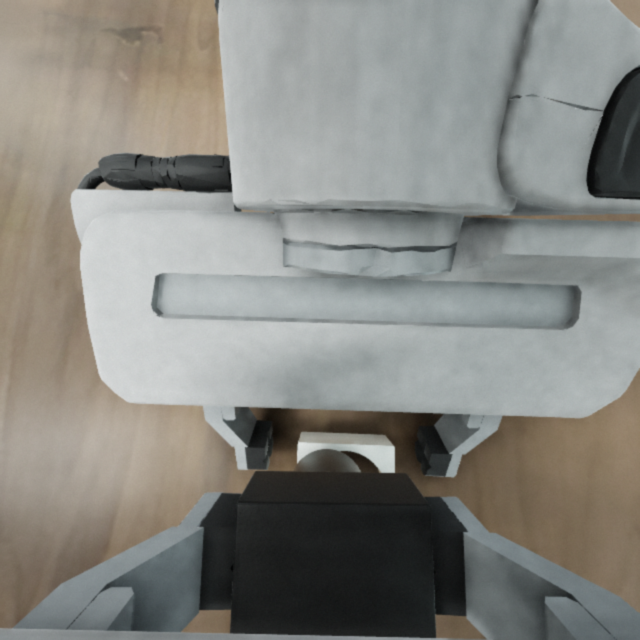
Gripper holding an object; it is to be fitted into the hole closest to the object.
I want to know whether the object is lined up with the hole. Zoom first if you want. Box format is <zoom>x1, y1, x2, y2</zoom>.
<zoom>150, 360, 430, 640</zoom>
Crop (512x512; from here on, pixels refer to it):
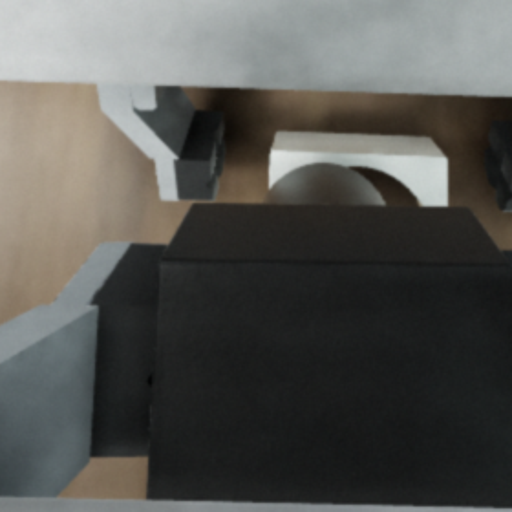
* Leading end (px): (322, 235)
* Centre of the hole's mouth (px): (357, 250)
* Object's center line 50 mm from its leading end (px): (329, 401)
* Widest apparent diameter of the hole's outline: 173 px
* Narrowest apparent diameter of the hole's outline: 156 px
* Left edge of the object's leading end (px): (253, 242)
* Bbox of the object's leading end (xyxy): [253, 162, 392, 311]
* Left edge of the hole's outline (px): (278, 259)
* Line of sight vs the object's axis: 25 degrees
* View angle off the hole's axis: 26 degrees
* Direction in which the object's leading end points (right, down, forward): [0.01, 0.14, 0.99]
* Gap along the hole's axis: 1.4 mm
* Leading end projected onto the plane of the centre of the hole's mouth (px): (322, 232)

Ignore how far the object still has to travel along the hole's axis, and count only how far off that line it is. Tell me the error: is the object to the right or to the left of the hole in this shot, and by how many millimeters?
To the left, 8.4 millimeters

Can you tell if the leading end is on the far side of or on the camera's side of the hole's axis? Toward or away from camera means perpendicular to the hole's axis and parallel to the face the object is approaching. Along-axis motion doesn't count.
Camera's side

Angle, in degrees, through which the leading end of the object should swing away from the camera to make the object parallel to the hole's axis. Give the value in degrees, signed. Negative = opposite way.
1
